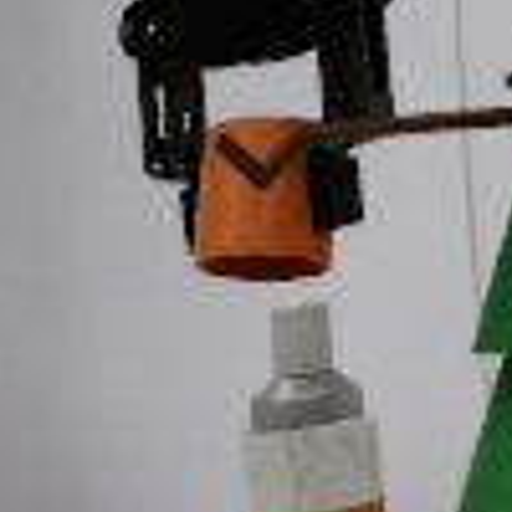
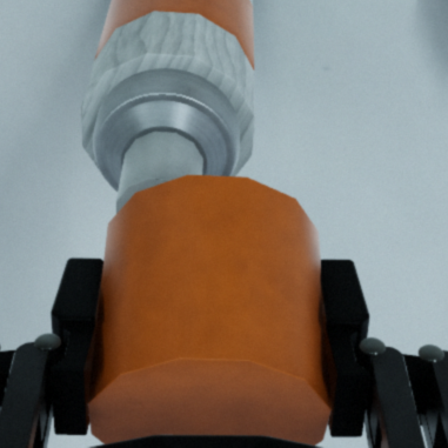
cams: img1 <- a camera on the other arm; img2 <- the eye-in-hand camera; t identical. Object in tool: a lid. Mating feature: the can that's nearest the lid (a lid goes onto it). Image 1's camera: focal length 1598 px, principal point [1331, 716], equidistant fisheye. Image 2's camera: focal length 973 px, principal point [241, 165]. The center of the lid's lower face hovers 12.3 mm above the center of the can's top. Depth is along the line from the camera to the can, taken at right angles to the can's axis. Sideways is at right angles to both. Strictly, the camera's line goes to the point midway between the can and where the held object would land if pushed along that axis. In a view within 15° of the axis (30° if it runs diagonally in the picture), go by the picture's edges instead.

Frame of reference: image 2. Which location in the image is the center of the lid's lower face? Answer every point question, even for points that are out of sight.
[212, 243]
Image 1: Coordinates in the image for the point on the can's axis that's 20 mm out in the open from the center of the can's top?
[295, 237]
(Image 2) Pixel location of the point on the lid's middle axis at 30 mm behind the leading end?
[210, 373]
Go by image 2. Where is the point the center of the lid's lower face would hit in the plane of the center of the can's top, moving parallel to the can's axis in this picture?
[214, 208]
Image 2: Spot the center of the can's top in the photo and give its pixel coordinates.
[157, 213]
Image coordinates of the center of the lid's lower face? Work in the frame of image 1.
[262, 267]
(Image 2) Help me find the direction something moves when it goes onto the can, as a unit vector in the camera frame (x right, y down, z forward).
[0.00, -0.55, 0.84]
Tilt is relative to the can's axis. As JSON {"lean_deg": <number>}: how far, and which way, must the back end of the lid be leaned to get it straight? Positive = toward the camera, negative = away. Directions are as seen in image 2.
{"lean_deg": 14}
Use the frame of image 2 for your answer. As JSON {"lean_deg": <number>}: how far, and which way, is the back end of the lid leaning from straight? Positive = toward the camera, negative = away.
{"lean_deg": -14}
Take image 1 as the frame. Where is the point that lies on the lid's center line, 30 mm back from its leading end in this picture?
[271, 168]
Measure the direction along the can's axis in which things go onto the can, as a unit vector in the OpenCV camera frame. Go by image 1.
[-0.02, 0.95, 0.31]
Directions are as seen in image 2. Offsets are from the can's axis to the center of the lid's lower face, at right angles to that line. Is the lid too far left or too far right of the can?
right
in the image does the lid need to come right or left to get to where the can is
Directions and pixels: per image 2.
left
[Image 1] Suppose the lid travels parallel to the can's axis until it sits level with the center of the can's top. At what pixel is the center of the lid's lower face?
[264, 310]
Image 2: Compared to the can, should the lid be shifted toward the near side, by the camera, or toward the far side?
Toward the far side, 3 mm.
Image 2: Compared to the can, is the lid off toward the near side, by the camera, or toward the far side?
Toward the near side, 3 mm.
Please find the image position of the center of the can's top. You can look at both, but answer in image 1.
[299, 305]
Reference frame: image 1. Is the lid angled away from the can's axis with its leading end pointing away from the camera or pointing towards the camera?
Towards
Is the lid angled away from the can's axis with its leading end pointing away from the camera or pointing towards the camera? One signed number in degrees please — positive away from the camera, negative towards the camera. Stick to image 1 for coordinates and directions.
-12
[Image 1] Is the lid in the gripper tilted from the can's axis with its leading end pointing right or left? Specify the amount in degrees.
Left, 8°
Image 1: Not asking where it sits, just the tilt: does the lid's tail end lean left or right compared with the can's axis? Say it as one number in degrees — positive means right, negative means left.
+8
